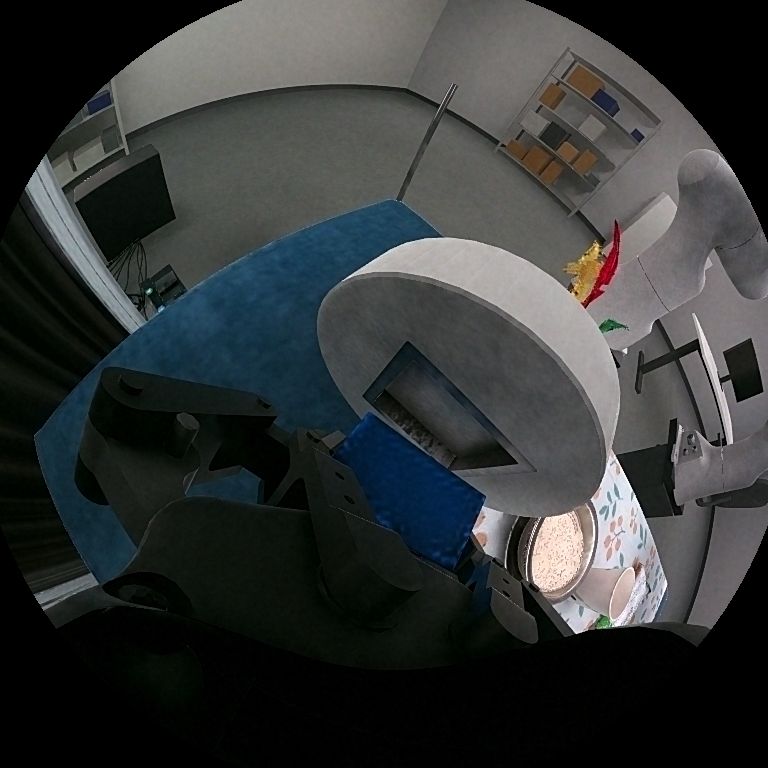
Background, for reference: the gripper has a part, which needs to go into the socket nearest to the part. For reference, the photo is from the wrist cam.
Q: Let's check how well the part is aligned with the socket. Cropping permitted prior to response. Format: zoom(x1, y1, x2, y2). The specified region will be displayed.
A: zoom(270, 290, 540, 560)
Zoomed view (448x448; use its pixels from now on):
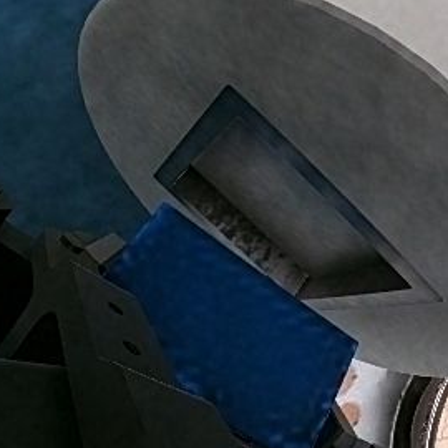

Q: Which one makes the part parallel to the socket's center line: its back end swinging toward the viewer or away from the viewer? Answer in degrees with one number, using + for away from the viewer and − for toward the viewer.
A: 10.4

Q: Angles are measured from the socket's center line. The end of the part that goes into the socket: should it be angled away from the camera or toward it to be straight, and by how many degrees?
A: Toward the camera, 10.4°

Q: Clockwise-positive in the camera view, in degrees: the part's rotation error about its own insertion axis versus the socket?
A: -6.2°

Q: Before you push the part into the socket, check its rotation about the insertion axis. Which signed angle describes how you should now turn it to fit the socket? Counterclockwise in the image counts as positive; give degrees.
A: -6.2°

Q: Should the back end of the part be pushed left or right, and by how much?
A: Left, 6.2°

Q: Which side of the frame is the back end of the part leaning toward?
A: Right

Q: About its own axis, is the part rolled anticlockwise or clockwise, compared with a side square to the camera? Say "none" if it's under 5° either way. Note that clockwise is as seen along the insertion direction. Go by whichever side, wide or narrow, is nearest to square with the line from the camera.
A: clockwise

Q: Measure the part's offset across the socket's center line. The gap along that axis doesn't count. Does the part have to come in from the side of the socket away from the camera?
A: Yes

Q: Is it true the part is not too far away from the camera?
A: No
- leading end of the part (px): (219, 306)
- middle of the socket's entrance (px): (274, 230)
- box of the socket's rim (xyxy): [169, 114, 413, 300]
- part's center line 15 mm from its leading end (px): (194, 346)
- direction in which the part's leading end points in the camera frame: [0.51, -0.62, 0.60]
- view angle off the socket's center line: 65.3°
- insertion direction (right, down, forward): [0.62, -0.66, 0.42]
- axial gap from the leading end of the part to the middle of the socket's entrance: 27 mm
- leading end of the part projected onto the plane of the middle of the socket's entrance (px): (269, 242)
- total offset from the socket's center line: 10 mm
